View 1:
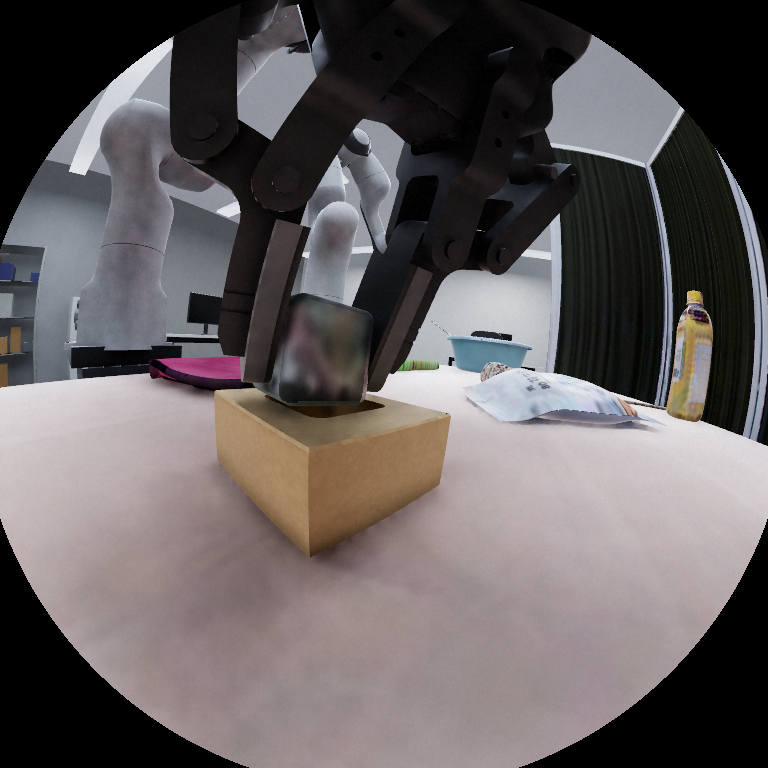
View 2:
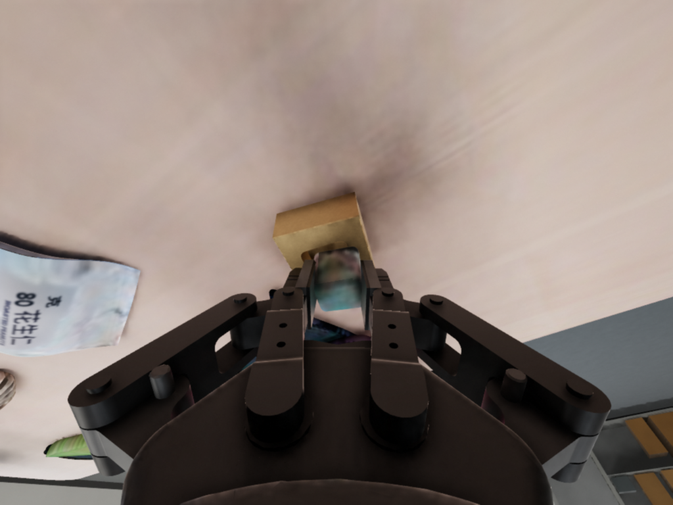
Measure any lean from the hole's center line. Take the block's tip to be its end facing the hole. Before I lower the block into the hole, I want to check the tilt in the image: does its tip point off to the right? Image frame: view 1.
No
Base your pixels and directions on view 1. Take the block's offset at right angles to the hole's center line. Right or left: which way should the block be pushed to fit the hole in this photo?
It should be pushed to the right.
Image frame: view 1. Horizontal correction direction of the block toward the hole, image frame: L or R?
R
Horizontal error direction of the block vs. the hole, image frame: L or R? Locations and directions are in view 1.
L
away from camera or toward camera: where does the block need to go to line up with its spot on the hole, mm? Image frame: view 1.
away from camera, 3.5 mm
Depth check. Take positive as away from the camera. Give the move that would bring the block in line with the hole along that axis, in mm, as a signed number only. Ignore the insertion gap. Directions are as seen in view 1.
+3.5
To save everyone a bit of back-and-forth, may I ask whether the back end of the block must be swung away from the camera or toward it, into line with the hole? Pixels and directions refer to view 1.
Toward
